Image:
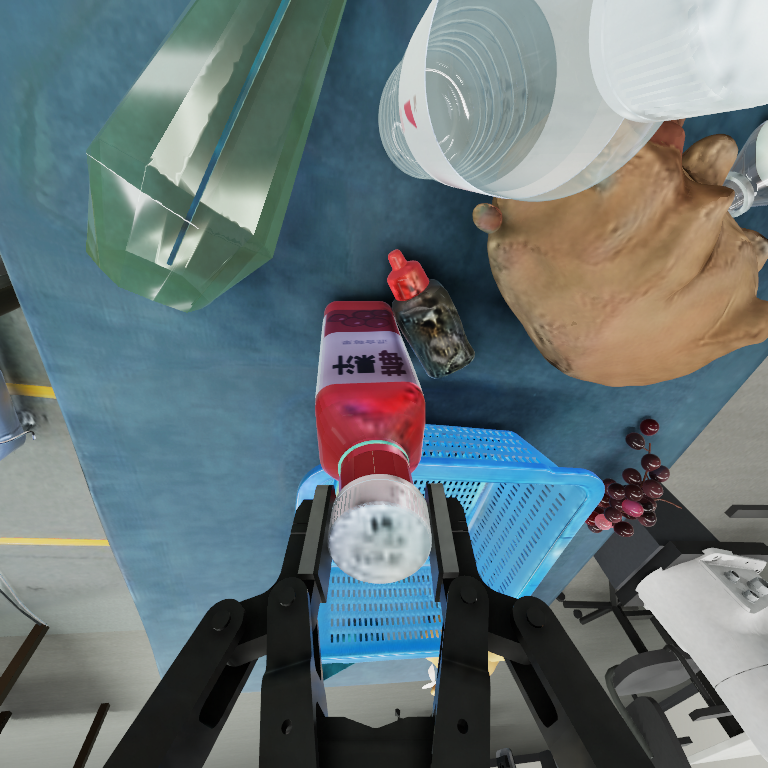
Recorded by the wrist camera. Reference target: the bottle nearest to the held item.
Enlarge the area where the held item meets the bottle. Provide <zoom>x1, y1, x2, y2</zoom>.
<zoom>300, 420, 460, 580</zoom>
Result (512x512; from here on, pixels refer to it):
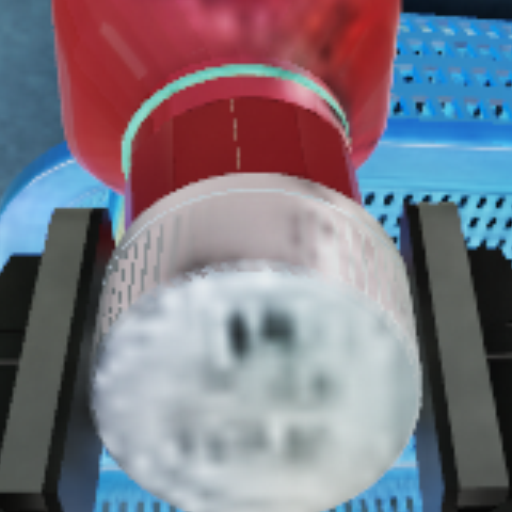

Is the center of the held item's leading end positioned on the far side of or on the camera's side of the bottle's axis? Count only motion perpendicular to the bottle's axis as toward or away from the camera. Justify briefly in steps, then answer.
Leading end at (256, 303), bottle at (247, 254)
Gap along the axis ≈ 9.5 mm
Pushed straight on, it lands at (249, 244)
Its miss has a component of 10.5 px towards the camera
Scale that way ≈ 4.74 px/mm
Offset = 10.5 / 4.74 = 2.2 mm
So: camera's side

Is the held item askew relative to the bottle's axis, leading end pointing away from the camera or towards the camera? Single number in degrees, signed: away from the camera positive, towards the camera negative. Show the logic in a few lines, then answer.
If it were straight, the held item would be seen about 54° from end-on
It's seen about 41° from end-on
Its rear end leans 54 - 41 = 13° towards the camera, so its leading end points away from the camera
So: 13

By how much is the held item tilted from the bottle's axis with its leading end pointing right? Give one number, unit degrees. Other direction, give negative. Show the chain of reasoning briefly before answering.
Leading end at (256, 303)
10 mm back along its center line: (255, 361)
If it were straight, that would be at (264, 374)
The difference has a component of 7.2 px left
At about 8.21 px/mm, that's 7.2 / 8.21 = 0.9 mm
Its rear end leans asin(0.9 / 10) = 5° that way, so its leading end points right
So: 5

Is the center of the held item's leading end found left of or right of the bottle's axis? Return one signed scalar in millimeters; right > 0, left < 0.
0.4
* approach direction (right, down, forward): [-0.11, -0.54, 0.83]
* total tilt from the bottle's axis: 15 degrees
